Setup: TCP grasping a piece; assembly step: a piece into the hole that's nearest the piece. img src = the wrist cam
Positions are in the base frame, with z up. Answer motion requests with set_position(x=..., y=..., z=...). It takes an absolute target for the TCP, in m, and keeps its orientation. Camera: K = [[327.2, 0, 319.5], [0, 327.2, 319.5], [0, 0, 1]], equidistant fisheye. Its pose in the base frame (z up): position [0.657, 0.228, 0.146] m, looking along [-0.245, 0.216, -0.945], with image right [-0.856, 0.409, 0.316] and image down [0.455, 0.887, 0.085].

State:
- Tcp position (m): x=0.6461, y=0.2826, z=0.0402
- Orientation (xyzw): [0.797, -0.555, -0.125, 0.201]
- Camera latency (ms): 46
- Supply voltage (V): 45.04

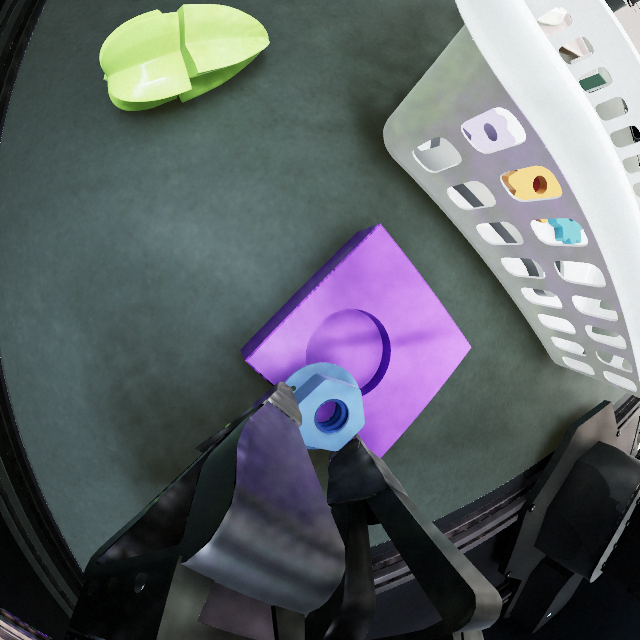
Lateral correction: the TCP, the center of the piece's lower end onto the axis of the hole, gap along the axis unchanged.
set_position(x=0.6231, y=0.2760, z=0.0402)
